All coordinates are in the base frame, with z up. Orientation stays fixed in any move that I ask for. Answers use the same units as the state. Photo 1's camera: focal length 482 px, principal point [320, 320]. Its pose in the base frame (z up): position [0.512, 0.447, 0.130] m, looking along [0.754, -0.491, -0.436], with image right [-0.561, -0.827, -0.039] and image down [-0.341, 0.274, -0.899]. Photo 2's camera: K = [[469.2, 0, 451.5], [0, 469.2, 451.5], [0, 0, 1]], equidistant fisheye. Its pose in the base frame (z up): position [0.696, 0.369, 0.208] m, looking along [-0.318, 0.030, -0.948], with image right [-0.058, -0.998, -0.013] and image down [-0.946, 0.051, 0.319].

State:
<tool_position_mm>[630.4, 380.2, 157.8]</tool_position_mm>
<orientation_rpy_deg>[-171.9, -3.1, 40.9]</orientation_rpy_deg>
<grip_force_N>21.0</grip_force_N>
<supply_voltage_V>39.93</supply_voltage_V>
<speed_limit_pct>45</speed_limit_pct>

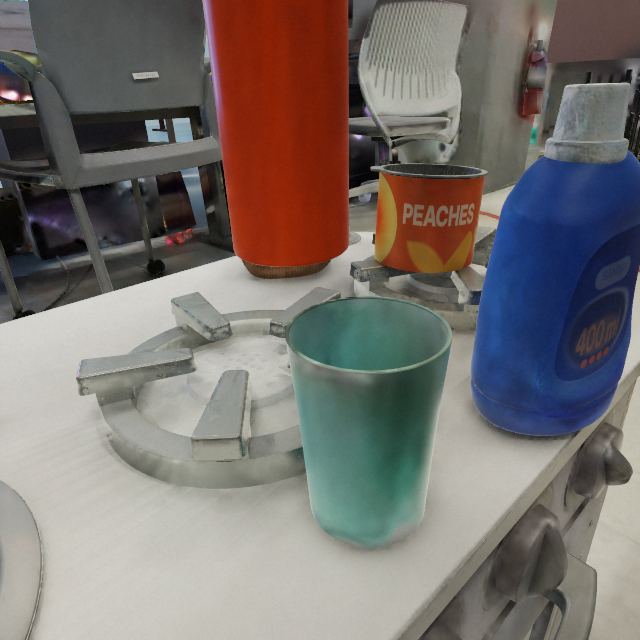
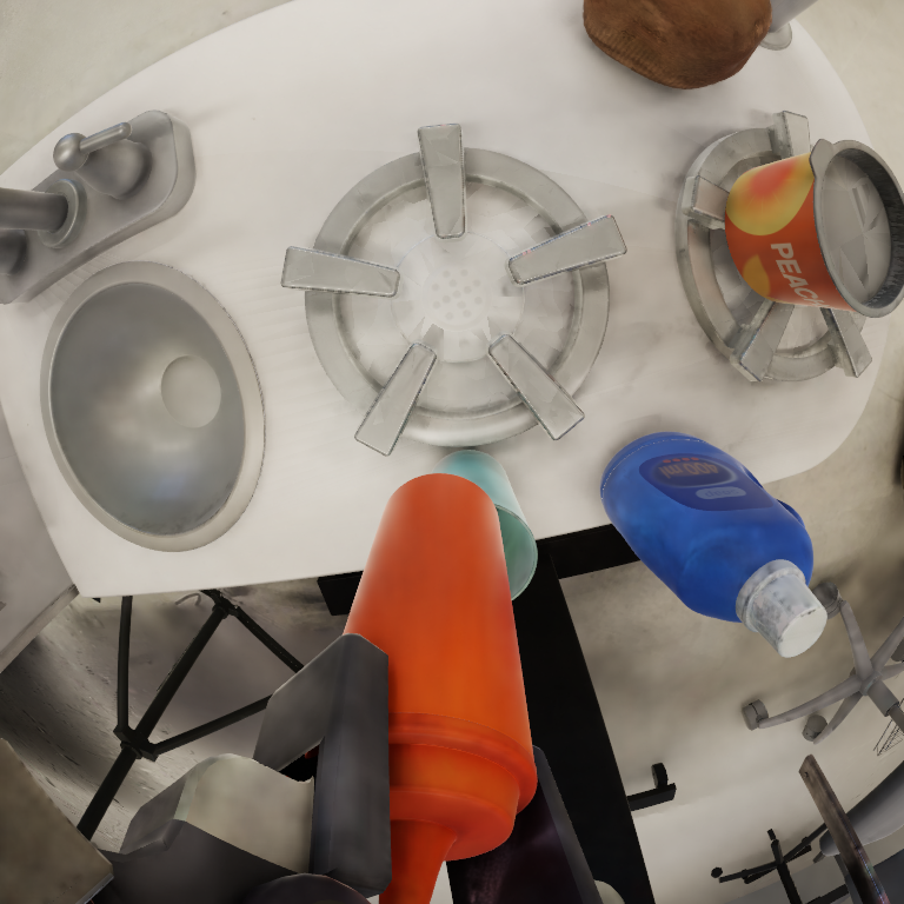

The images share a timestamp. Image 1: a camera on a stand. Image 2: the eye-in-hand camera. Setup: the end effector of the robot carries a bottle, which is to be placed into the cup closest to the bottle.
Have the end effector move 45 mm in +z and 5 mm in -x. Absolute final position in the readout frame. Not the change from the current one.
[625.4, 380.2, 202.8]
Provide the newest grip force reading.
21.0 N
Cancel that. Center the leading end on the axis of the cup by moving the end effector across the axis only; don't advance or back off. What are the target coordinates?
[605.3, 371.7, 157.8]
